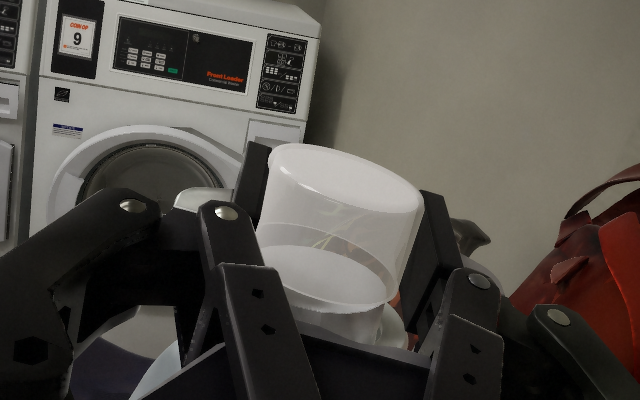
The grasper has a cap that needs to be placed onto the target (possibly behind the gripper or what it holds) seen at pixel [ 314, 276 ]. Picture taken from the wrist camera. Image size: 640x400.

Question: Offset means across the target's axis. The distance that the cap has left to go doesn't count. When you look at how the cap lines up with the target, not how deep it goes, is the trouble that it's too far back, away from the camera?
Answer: Yes
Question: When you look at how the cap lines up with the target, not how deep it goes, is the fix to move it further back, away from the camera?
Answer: No
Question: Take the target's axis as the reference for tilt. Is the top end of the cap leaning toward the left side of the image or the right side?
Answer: Right side
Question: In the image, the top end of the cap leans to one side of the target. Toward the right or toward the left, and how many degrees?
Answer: Toward the right, 6°
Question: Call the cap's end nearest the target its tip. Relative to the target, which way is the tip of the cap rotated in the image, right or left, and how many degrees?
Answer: Left, 6 degrees
